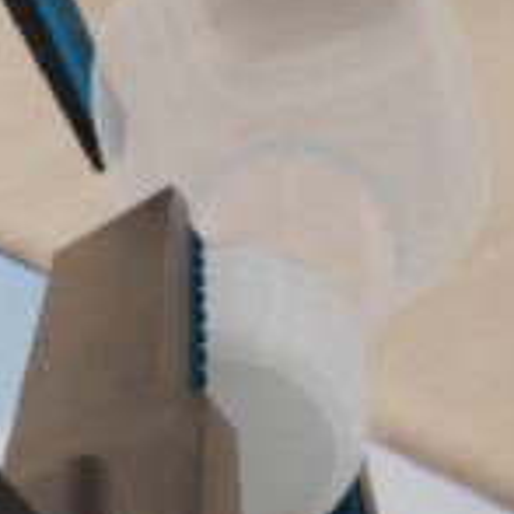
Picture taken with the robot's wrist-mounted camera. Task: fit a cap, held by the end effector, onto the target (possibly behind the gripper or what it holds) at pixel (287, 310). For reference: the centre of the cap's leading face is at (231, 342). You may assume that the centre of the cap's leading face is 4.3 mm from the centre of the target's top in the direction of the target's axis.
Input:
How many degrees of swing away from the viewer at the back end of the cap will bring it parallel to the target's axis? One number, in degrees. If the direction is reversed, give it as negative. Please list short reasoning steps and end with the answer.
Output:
If it were straight, the cap would be seen about 29° from end-on
It's seen about 35° from end-on
Its back end leans 35 - 29 = 6° away from the viewer, so its leading end points toward the viewer
Answer: -6
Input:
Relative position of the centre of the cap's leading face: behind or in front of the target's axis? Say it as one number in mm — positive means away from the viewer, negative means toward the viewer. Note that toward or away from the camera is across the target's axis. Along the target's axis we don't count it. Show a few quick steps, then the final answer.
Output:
Leading end at (231, 342), target at (287, 310)
Gap along the axis ≈ 4.3 mm
Pushed straight on, it lands at (233, 325)
Its miss has a component of 18.0 px away from the viewer
Scale that way ≈ 6.9 px/mm
Offset = 18.0 / 6.9 = 2.6 mm
Answer: 2.6
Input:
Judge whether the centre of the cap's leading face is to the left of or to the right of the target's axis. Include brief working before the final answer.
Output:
Leading end at (231, 342), target at (287, 310)
Gap along the axis ≈ 4.3 mm
Pushed straight on, it lands at (233, 325)
Its miss has a component of 53.6 px to the left
Scale that way ≈ 7.83 px/mm
Offset = 53.6 / 7.83 = 6.8 mm
Answer: left
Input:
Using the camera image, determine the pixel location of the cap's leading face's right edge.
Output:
(357, 350)
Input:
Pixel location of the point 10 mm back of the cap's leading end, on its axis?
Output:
(226, 390)
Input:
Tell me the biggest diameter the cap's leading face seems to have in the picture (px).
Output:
252
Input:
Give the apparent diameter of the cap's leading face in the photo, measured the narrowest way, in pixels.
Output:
207
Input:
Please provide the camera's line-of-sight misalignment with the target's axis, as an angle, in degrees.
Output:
28
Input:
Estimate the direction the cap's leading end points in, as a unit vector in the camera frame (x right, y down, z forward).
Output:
[0.05, -0.55, 0.83]
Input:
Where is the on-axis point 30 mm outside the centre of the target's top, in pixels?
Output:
(285, 440)
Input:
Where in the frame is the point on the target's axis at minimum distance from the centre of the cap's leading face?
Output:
(287, 327)
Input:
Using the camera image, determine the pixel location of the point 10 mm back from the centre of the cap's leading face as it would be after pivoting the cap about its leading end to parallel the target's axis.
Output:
(227, 383)
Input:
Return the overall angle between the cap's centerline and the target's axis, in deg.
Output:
6
